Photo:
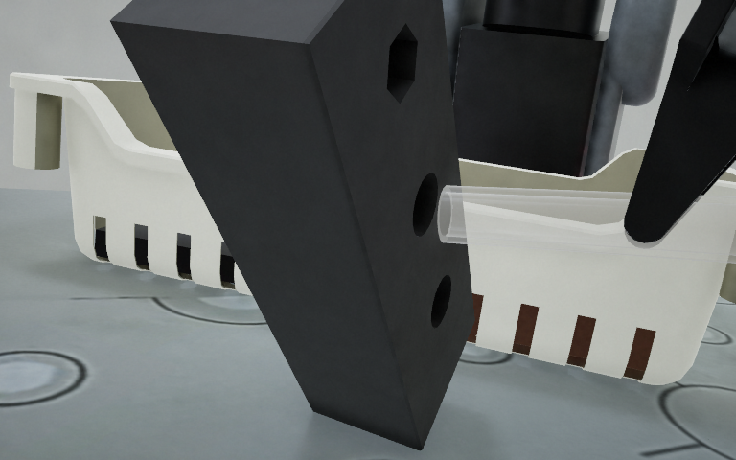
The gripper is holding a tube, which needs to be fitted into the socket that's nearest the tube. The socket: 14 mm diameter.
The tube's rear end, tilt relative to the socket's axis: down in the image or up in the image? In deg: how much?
Up, 9°

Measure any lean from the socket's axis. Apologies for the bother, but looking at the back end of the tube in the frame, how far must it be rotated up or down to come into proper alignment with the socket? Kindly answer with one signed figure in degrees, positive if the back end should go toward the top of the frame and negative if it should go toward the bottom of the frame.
-9°

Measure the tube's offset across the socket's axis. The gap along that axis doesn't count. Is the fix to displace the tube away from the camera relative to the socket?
No

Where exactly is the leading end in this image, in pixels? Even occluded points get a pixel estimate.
(445, 214)

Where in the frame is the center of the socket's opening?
(425, 204)

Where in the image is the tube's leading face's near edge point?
(437, 212)

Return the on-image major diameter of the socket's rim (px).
65 px

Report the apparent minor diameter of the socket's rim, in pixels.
21 px

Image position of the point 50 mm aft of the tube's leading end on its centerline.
(691, 227)

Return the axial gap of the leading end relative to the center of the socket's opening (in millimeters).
1.8 mm

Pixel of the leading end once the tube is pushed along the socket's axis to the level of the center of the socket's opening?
(437, 212)

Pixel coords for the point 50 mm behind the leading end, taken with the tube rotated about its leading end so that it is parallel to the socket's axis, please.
(685, 265)

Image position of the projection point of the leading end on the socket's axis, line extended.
(433, 206)
